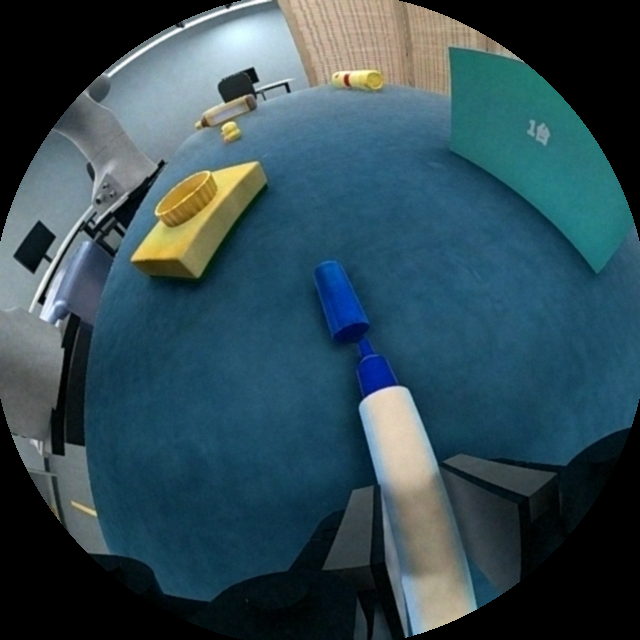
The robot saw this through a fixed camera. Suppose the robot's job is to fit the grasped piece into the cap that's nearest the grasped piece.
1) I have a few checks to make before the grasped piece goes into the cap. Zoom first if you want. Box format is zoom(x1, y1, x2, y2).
zoom(270, 290, 430, 450)
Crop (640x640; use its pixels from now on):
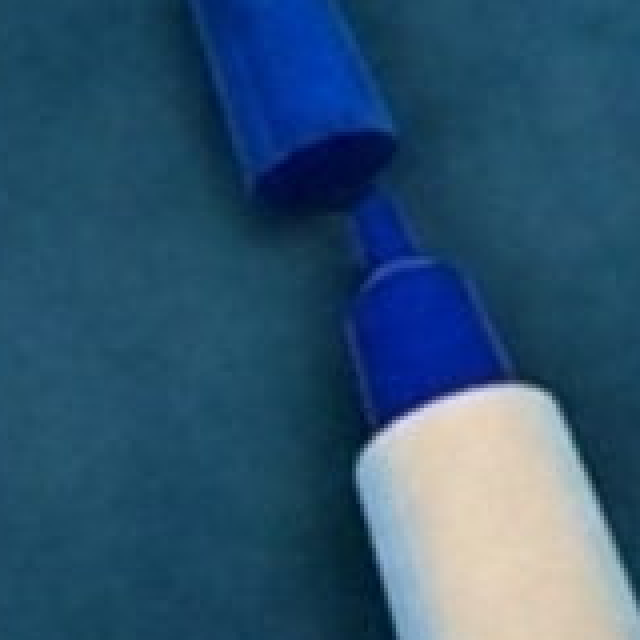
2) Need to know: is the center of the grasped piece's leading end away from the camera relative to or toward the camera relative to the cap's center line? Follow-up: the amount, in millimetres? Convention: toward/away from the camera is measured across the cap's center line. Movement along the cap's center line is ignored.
Toward, 3 mm
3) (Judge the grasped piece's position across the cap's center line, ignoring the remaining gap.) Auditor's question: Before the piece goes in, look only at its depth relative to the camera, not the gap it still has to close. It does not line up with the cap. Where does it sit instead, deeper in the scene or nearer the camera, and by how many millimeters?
Nearer the camera, 3 mm
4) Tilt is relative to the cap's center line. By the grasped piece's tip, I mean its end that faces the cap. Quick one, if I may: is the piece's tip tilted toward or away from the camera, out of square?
Away
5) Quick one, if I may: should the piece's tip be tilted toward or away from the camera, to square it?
Toward
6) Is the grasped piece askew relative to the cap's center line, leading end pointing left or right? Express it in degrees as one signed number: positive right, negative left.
1
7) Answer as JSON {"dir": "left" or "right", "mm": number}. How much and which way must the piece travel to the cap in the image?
{"dir": "left", "mm": 3}
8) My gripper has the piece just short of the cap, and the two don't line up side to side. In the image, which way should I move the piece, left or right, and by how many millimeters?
Left, 3 mm
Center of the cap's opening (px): (326,171)
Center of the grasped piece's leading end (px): (374,212)
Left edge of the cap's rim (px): (258,198)
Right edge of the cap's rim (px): (394,144)
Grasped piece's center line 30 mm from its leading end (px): (489,540)
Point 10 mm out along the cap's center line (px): (363,272)
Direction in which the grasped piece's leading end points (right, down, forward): [-0.14, -0.65, 0.74]
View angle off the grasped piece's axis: 51°
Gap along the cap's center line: 6 mm
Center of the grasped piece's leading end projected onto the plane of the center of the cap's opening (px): (349,149)
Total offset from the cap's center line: 4 mm
